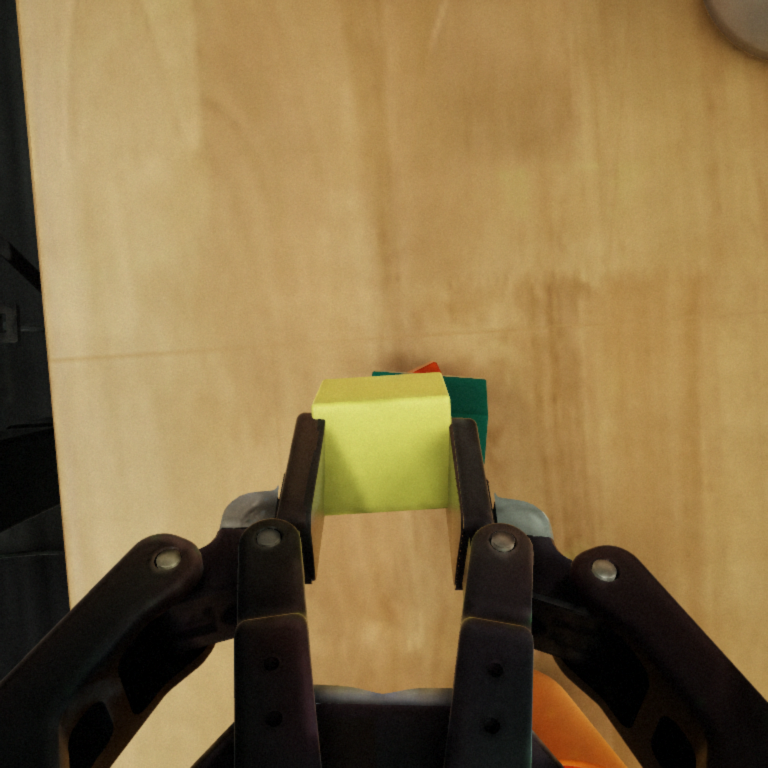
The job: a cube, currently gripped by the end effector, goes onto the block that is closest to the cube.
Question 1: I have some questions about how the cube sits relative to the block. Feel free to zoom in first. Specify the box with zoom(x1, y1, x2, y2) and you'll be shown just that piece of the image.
zoom(200, 230, 590, 620)
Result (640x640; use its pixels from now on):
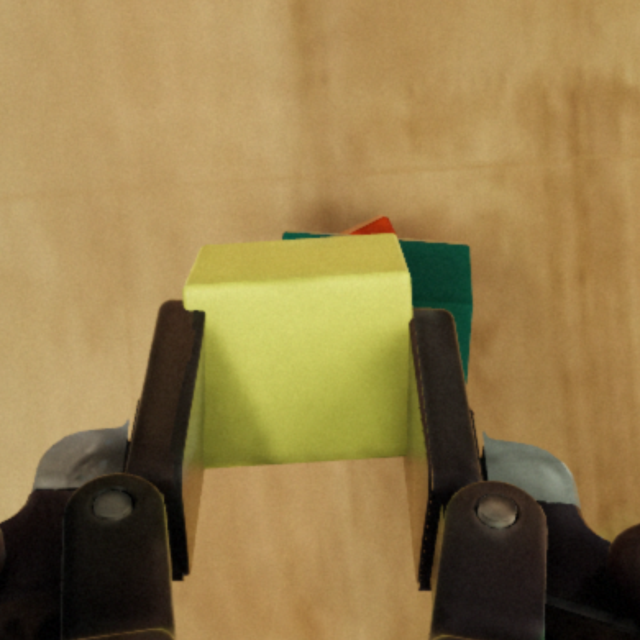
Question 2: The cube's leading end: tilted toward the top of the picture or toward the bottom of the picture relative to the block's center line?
Up
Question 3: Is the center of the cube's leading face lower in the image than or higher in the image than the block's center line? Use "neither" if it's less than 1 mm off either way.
Higher
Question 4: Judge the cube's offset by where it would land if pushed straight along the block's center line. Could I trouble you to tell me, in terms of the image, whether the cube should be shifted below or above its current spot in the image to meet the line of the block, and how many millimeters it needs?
Below, 5.0 mm
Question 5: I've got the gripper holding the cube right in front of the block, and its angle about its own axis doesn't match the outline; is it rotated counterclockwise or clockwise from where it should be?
It's rotated 8° counterclockwise from where it should be.
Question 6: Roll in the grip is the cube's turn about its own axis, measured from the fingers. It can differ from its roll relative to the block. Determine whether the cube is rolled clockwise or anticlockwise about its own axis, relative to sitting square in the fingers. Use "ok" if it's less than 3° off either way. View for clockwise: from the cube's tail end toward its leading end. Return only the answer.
Anticlockwise
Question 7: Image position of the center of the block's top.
(372, 338)
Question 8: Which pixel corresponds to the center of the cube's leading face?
(303, 324)
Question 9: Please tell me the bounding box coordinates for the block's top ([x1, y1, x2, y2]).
[270, 286, 475, 390]
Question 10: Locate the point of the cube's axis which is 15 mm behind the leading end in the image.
(302, 337)
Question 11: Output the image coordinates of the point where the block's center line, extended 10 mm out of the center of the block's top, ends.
(374, 345)
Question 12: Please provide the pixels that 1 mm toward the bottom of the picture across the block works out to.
5.2
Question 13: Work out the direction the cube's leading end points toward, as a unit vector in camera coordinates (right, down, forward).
[0.01, -0.08, 1.00]
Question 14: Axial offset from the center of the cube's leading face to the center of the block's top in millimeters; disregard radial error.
Unclear when looking along the axis: roughly 12 to 35 mm. A look from the side would settle it.
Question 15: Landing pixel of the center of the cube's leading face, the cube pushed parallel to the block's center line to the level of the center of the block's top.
(305, 312)
